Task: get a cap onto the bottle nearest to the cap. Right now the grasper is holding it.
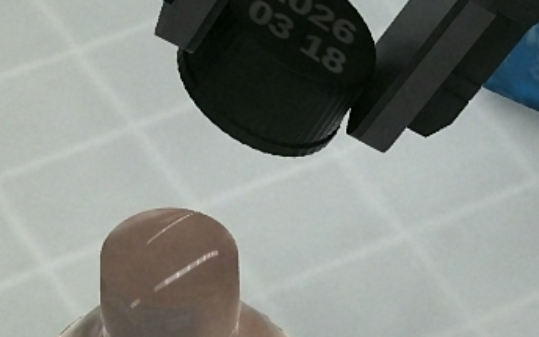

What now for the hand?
Tilt the cap's back end 27° to the left, pivoting on its bottom. Move the cap 15.7 mm to the left. Then slide it straight on.

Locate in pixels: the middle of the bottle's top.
x=169, y=257

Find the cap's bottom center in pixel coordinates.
x=257, y=88

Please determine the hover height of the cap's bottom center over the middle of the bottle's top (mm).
41.4

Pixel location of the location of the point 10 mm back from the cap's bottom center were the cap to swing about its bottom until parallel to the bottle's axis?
x=257, y=44

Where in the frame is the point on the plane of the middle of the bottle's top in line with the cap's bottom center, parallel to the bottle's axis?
x=256, y=256
